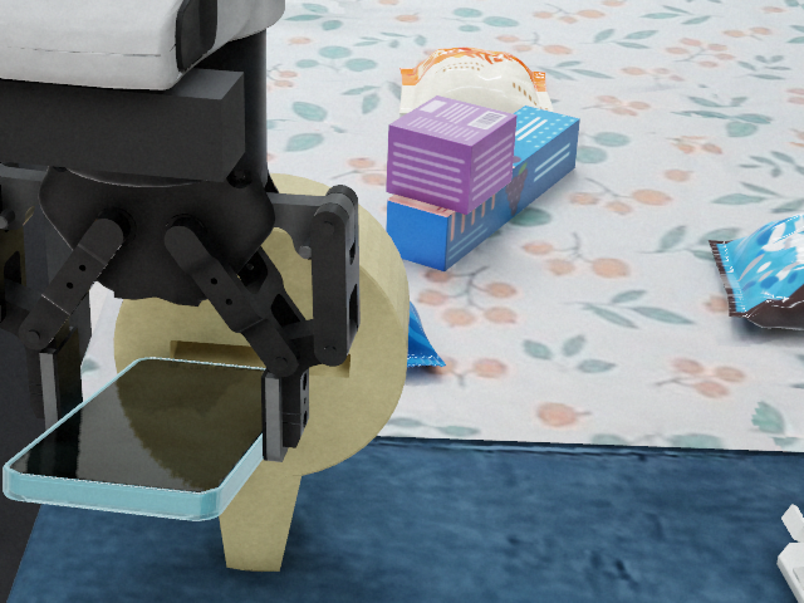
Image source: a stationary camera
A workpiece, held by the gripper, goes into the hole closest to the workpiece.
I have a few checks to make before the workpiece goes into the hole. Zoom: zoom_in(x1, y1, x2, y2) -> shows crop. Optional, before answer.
zoom_in(0, 153, 450, 603)
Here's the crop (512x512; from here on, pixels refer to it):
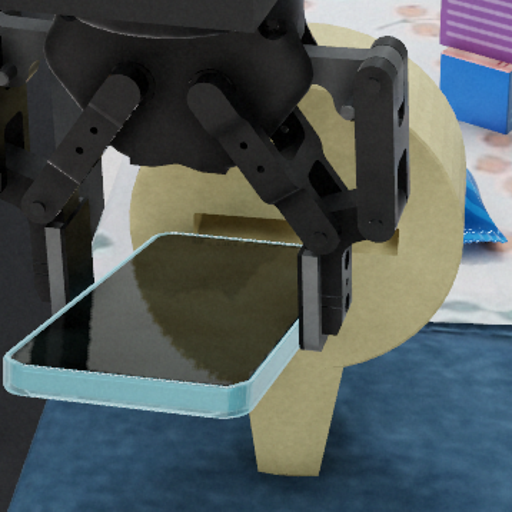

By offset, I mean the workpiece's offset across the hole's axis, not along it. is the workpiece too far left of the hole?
yes

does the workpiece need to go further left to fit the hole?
no

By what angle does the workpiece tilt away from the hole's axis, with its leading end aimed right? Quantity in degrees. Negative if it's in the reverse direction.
11

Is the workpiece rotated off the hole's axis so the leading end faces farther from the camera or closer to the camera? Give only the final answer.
farther

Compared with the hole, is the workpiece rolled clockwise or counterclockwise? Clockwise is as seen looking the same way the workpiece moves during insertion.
counterclockwise

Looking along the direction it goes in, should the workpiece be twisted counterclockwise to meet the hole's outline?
No.
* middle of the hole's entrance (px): (296, 234)
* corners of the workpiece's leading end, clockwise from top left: (170, 231), (345, 248), (343, 273), (170, 255)
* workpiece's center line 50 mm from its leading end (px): (219, 290)
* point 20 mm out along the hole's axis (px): (290, 261)
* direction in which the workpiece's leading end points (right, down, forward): [0.15, -0.22, 0.96]
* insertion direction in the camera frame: [0.02, -0.48, 0.88]
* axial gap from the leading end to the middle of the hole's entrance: 14 mm
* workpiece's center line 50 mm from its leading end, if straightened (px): (238, 326)
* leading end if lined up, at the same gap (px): (292, 253)
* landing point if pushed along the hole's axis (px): (261, 232)
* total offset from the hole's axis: 13 mm
